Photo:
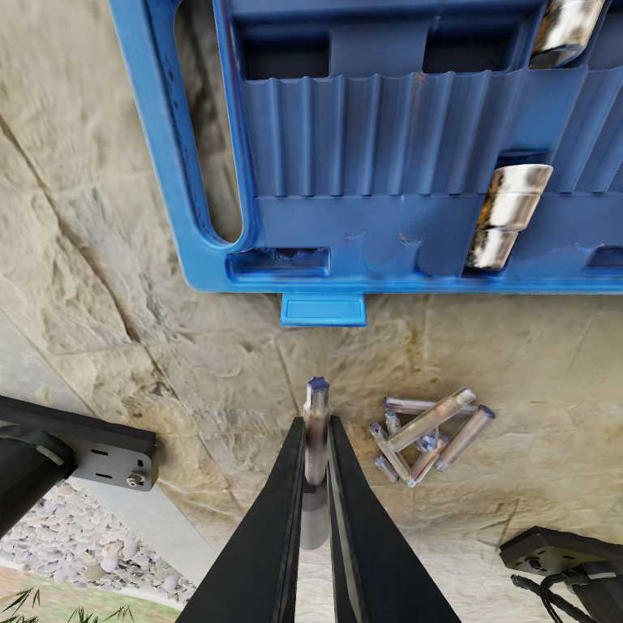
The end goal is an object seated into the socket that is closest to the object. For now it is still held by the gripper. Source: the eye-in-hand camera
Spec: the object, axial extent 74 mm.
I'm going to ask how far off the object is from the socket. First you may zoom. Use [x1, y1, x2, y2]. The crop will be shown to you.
[240, 410, 340, 510]
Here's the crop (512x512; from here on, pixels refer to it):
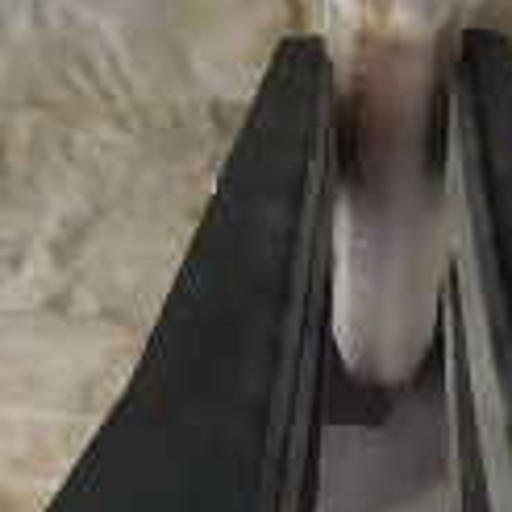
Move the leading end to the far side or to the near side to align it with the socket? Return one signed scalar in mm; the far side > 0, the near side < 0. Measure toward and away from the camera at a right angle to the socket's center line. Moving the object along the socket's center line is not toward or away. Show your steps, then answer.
Leading end at [382, 333], socket at [354, 355]
Gap along the axis ≈ 0.8 mm
Pushed straight in, it lands at [382, 337]
Its miss has a component of 17.2 px to the far side
Scale that way ≈ 10.75 px/mm
Offset = 17.2 / 10.75 = 1.6 mm
Answer: -1.6
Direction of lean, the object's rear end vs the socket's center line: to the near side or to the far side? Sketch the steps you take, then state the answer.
If it were straight, the object would be seen about 27° from end-on
It's seen about 21° from end-on
Its rear end leans 27 - 21 = 6° to the near side, so its leading end points to the far side
Answer: Near side
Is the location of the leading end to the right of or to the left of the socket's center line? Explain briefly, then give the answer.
Leading end at [382, 333], socket at [354, 355]
Gap along the axis ≈ 0.8 mm
Pushed straight in, it lands at [382, 337]
Its miss has a component of 28.3 px right
Scale that way ≈ 9.39 px/mm
Offset = 28.3 / 9.39 = 3.0 mm
Answer: Right
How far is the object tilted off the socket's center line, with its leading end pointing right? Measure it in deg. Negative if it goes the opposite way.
-1
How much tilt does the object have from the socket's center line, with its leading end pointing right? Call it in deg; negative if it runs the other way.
-1
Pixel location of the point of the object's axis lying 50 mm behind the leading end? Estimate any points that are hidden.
[392, 63]
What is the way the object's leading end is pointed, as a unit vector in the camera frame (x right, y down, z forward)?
[-0.01, 0.86, 0.51]
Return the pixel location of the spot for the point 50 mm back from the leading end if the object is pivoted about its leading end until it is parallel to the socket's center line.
[380, 5]
